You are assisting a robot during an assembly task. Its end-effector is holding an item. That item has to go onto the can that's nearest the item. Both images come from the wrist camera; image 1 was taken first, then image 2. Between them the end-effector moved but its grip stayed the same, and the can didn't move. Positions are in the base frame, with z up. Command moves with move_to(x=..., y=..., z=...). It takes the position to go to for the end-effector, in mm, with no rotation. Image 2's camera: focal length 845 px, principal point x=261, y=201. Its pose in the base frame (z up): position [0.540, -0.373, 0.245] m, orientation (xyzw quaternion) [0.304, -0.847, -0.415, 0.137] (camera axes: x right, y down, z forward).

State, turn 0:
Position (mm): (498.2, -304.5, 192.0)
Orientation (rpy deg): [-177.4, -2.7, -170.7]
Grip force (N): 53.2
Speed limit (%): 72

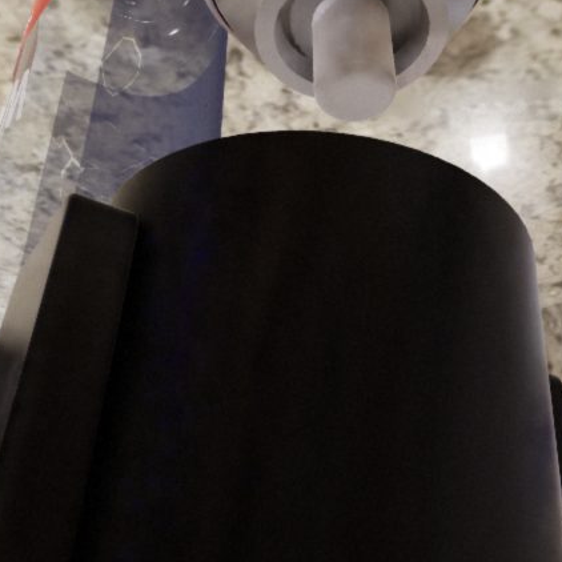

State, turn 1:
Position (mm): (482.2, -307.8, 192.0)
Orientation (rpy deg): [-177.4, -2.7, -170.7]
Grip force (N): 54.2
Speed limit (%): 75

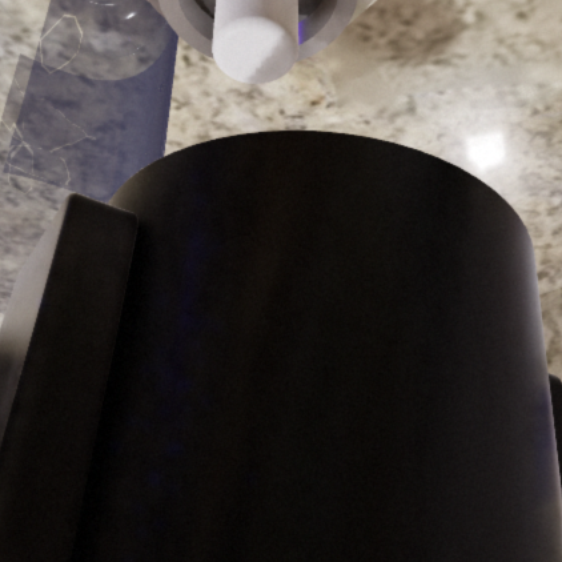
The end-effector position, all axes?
(482.2, -307.8, 192.0)
